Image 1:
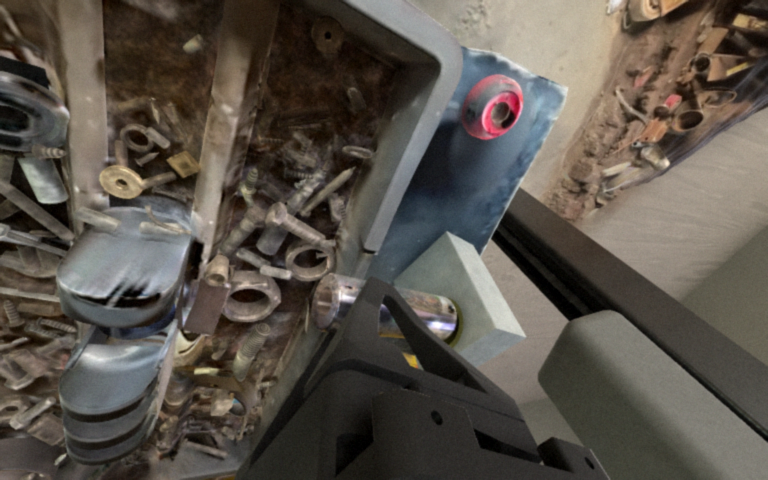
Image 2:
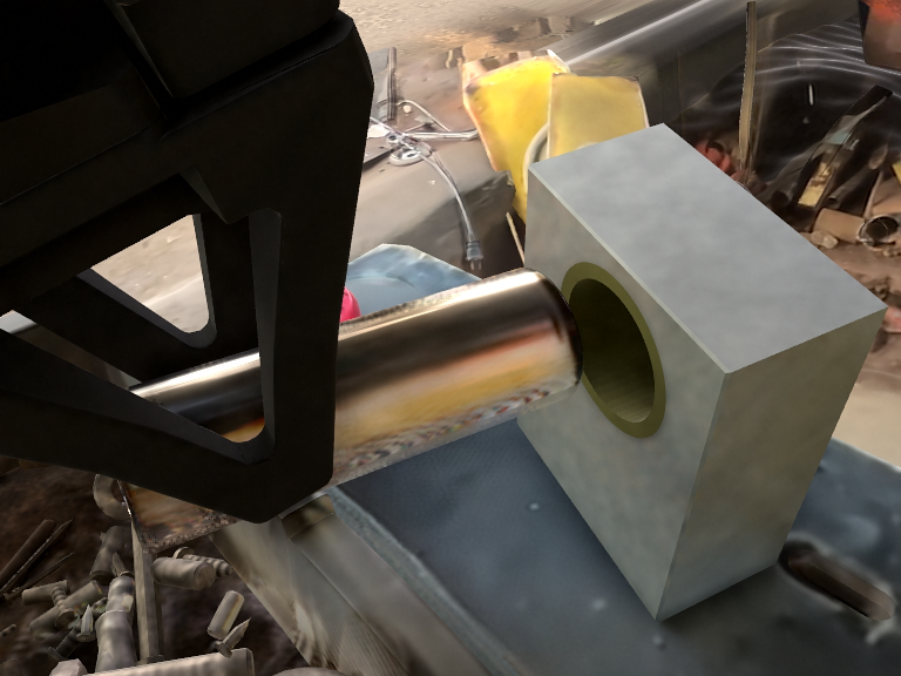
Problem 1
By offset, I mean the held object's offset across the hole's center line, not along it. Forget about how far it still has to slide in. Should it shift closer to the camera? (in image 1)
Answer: No
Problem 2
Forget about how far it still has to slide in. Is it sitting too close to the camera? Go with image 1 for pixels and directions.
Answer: Yes
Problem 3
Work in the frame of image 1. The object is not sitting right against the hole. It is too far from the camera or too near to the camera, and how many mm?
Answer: Too near to the camera, by 7.7 mm.
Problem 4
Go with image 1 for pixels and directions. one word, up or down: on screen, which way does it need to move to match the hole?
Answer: down
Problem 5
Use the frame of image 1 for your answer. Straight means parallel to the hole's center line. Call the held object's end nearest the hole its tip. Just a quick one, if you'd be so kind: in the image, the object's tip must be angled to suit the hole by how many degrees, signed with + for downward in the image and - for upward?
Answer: +6°
